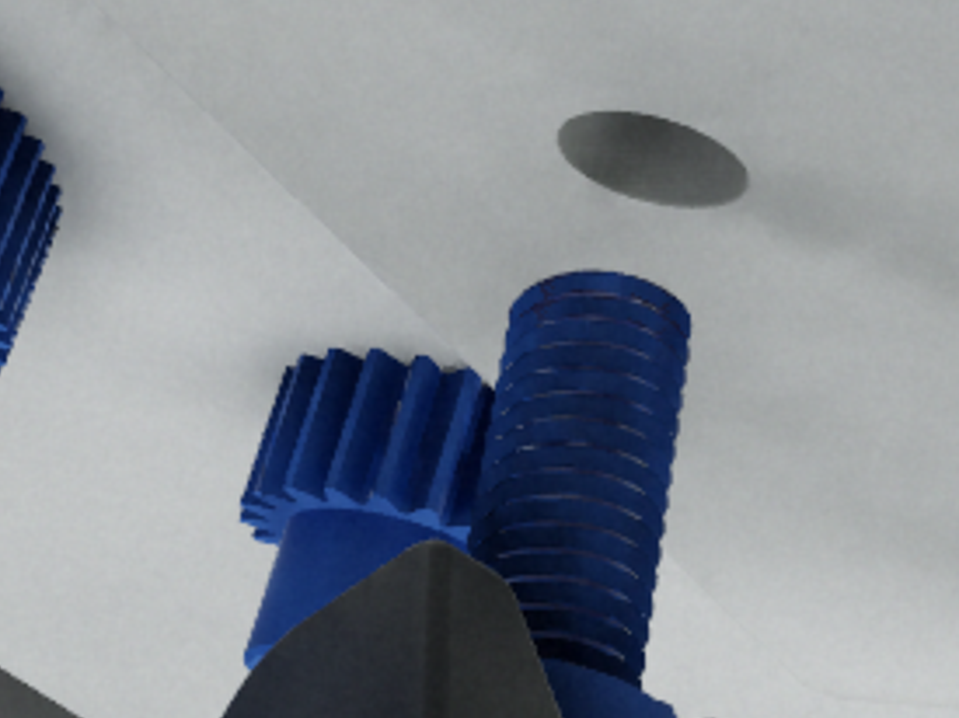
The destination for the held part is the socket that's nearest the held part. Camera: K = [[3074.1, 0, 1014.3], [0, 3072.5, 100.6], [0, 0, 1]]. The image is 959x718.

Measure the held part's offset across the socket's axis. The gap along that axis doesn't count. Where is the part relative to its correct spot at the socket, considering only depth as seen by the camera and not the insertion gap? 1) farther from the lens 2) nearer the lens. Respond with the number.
2
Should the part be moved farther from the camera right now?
Yes
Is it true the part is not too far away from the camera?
Yes
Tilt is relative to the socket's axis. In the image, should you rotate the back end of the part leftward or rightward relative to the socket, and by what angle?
Leftward, 6°
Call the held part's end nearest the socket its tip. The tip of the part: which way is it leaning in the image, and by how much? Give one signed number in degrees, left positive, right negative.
6°
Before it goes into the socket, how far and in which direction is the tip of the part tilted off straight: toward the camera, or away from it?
12° away from the camera
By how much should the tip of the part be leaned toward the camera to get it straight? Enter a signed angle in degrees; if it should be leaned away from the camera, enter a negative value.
12°
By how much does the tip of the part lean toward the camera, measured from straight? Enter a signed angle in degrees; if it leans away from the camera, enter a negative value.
-12°
